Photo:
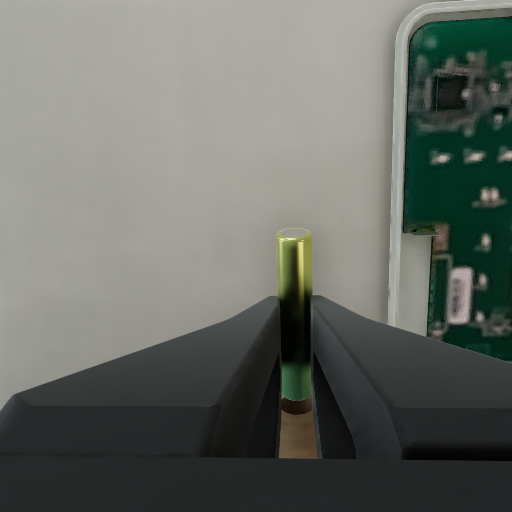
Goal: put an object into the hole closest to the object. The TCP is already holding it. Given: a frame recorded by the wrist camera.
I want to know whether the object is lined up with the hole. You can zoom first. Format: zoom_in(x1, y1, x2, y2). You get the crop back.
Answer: zoom_in(180, 250, 390, 460)
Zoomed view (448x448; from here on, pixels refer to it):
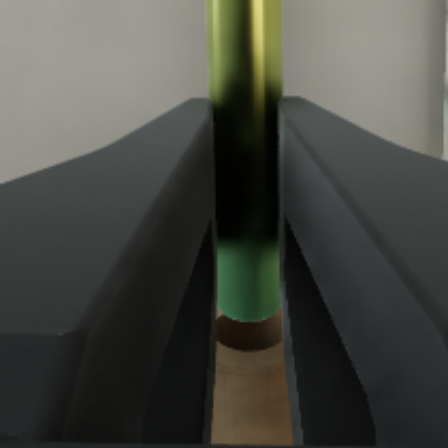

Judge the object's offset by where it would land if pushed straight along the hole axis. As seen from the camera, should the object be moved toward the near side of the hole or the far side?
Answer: far

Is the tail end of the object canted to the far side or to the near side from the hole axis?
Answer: near side

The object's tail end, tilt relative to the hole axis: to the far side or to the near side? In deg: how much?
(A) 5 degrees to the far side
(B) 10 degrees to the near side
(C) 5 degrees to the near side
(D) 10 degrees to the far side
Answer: C

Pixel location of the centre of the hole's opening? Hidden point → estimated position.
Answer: [249, 328]

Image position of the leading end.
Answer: [248, 307]

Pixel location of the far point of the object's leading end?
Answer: [248, 286]

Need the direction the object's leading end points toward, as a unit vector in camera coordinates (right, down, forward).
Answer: [0.04, 0.93, 0.37]

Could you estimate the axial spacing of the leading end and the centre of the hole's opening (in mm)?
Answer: 6.2

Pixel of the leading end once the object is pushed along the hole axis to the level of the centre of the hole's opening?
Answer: [250, 354]

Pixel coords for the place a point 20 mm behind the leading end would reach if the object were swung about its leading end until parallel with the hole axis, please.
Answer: [243, 146]

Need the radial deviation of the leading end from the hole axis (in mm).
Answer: 5.2
